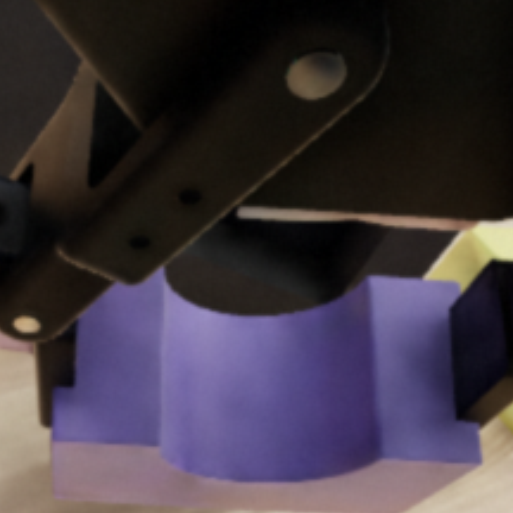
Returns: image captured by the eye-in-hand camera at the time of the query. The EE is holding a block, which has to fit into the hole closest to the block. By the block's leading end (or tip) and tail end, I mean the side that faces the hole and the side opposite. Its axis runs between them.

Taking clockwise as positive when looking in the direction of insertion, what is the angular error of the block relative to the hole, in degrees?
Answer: -15°
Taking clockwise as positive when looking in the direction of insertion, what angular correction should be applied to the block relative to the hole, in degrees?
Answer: 15°
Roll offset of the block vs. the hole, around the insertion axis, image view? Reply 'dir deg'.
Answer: ccw 15
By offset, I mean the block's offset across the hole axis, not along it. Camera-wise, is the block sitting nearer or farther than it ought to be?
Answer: farther
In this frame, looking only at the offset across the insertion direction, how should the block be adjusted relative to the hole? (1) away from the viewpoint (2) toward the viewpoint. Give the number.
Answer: 2
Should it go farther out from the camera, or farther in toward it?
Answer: Farther in toward the camera, 3.7 mm.
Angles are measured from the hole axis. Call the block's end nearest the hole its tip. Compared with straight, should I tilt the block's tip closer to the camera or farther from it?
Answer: Farther from the camera.
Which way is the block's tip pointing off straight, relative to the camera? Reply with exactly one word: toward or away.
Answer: toward
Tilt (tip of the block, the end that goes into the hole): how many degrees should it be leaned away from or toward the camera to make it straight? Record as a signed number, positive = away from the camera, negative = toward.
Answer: 25°
